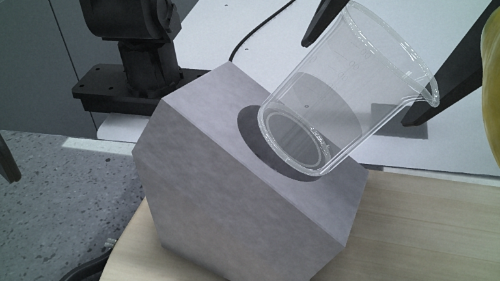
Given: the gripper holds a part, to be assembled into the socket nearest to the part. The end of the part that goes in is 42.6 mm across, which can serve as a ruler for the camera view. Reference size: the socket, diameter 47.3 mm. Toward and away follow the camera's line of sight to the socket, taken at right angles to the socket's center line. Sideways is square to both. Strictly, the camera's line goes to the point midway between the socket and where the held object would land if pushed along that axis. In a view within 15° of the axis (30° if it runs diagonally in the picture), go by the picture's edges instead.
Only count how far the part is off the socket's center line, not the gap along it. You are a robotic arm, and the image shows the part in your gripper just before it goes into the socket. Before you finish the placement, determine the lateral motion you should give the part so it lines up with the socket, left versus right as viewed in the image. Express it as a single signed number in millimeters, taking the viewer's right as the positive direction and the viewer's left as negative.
-3 mm
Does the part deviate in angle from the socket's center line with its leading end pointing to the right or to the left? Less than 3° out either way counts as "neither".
Left
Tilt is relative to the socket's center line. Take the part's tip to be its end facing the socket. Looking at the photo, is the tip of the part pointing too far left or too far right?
It's pointing too far left.
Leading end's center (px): [292, 140]
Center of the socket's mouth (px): [282, 141]
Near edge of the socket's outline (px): [264, 162]
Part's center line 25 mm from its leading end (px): [330, 103]
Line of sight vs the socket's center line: 61°
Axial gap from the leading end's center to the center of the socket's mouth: 3 mm
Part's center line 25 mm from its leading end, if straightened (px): [326, 99]
